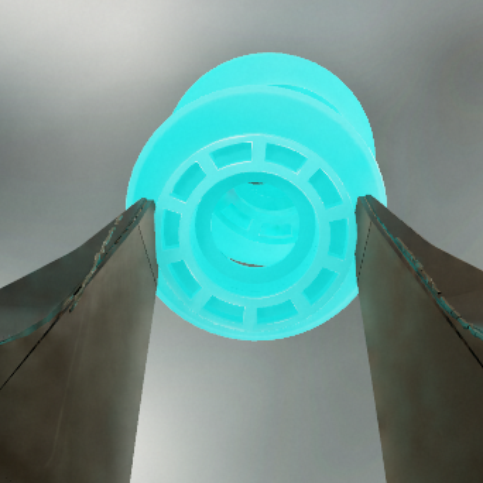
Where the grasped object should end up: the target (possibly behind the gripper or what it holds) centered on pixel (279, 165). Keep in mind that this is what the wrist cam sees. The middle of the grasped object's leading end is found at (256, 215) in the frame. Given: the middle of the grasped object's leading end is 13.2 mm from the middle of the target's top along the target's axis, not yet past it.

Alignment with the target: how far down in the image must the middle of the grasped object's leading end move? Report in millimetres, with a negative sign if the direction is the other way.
-11
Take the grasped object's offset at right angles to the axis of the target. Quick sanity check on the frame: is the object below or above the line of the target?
Below
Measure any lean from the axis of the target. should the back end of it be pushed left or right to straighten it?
right
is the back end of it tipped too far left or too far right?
left
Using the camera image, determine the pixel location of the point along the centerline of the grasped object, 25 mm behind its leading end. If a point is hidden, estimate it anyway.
(254, 235)
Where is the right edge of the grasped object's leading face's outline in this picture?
(386, 214)
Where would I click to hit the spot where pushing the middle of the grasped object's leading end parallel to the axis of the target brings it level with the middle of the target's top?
(252, 208)
